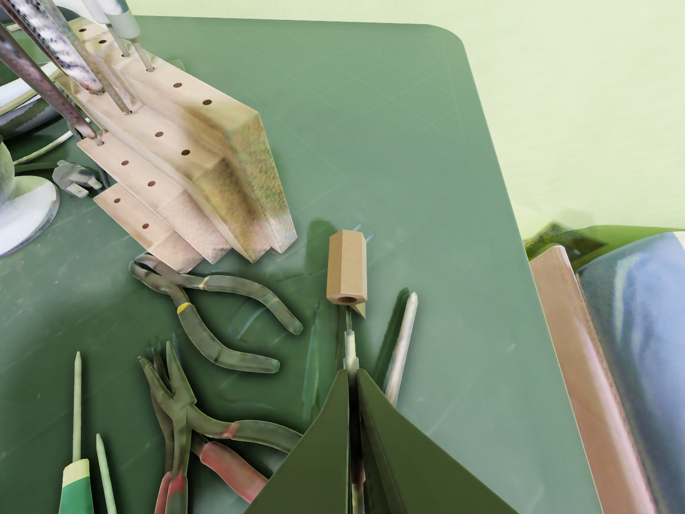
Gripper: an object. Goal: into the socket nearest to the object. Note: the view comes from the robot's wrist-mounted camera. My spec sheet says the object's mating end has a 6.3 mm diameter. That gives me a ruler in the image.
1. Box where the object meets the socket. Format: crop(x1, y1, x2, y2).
crop(290, 270, 400, 380)
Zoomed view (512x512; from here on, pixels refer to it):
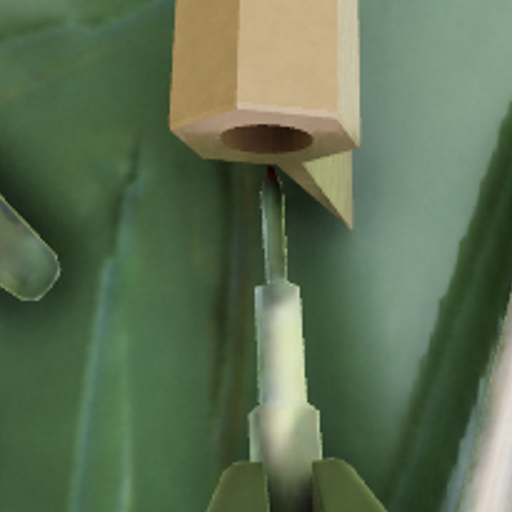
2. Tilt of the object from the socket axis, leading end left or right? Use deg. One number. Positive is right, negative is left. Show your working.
Leading end at (270, 166)
30 mm back along its center line: (287, 496)
If it were straight, that would be at (265, 496)
The difference has a component of 22.3 px right
At about 11.35 px/mm, that's 22.3 / 11.35 = 2.0 mm
Its back end leans asin(2.0 / 30) = 4° that way, so its leading end points left
=> -4
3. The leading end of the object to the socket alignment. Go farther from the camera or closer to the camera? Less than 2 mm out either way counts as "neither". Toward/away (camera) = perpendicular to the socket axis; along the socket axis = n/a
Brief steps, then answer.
Leading end at (270, 166), socket at (266, 139)
Gap along the axis ≈ 0.4 mm
Pushed straight in, it lands at (270, 162)
Its miss has a component of 23.3 px farther from the camera
Scale that way ≈ 3.01 px/mm
Offset = 23.3 / 3.01 = 7.7 mm
=> closer
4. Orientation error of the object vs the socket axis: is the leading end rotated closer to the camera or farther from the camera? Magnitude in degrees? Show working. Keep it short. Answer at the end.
If it were straight, the object would be seen about 74° from end-on
It's seen about 72° from end-on
Its back end leans 74 - 72 = 2° closer to the camera, so its leading end points farther from the camera
=> 2 deg farther
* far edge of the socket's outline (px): (265, 153)
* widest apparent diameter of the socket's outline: 96 px
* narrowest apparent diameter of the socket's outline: 29 px
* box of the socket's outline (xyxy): [218, 124, 314, 153]
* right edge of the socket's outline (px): (314, 140)
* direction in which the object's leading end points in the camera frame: [-0.04, -0.88, 0.48]
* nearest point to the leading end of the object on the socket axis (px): (266, 143)
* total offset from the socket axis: 7.7 mm
